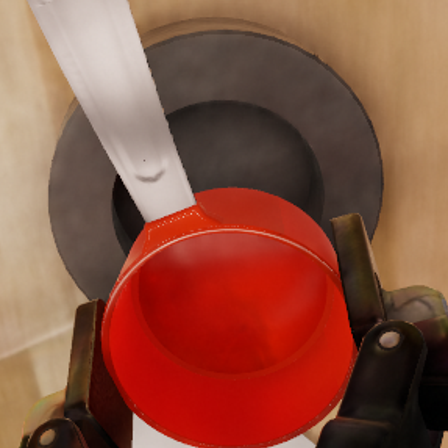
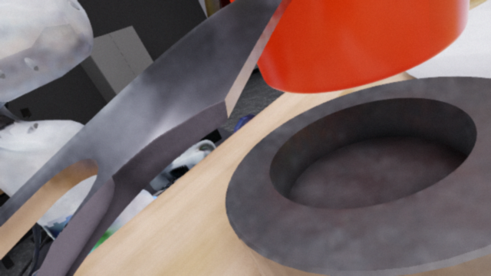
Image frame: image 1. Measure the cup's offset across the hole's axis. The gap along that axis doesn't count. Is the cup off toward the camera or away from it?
away

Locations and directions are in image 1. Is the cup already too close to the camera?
No

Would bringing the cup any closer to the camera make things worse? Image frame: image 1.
No

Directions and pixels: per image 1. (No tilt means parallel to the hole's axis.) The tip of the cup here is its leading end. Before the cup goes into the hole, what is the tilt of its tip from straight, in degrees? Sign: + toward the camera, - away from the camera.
-5°

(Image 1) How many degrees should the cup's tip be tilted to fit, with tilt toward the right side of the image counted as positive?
-8°

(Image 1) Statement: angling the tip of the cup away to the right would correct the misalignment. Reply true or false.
false

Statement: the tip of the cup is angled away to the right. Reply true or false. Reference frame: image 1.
true
